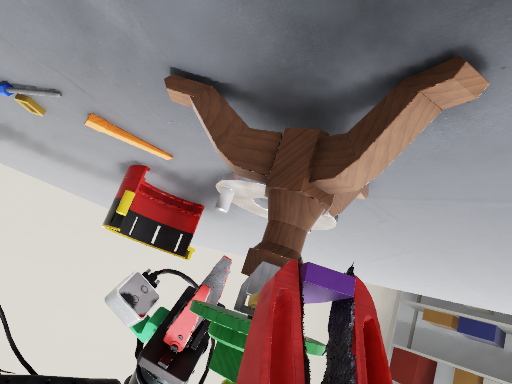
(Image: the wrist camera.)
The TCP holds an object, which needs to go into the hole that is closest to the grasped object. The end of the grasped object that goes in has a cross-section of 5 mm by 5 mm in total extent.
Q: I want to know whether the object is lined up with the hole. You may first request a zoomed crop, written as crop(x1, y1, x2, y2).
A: crop(220, 250, 320, 350)
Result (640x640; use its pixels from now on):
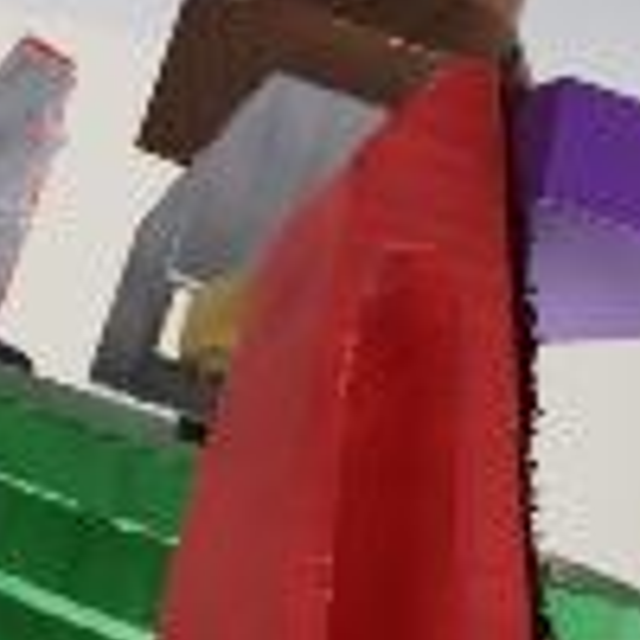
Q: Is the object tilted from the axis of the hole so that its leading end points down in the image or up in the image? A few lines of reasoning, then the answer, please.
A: Leading end at [201, 332]
50 mm back along its center line: [488, 250]
If it were straight, that would be at [201, 335]
The difference has a component of 85.1 px up in the image
At about 19.74 px/mm, that's 85.1 / 19.74 = 4.3 mm
Its tail end leans asin(4.3 / 50) = 5° that way, so its leading end points down in the image
So: Down
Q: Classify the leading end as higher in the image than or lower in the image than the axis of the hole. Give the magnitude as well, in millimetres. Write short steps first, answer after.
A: Leading end at [201, 332], hole at [196, 331]
Gap along the axis ≈ 5.4 mm
Pushed straight in, it lands at [201, 331]
Its miss has a component of 0.6 px down in the image
Scale that way ≈ 14.13 px/mm
Offset = 0.6 / 14.13 = 0.0 mm
So: 0.0 mm
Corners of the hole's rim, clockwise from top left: [171, 278], [246, 305], [220, 384], [145, 357]
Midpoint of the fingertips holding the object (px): [639, 157]
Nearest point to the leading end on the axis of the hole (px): [195, 331]
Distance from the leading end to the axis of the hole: 0.4 mm
